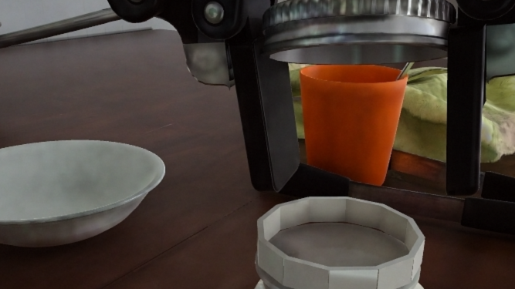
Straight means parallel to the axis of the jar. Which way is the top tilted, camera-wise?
Away from the camera.
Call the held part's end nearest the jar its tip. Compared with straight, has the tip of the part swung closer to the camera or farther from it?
closer
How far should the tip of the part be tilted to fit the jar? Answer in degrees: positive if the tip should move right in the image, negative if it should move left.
-3°
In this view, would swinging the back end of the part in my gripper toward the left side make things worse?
Yes
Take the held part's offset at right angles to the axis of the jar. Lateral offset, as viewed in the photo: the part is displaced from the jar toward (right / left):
Right
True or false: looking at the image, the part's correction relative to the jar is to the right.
False
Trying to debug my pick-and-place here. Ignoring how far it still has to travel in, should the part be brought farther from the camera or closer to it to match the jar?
Closer
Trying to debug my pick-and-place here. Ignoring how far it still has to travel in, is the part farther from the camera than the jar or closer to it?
Farther
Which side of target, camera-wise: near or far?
Far.
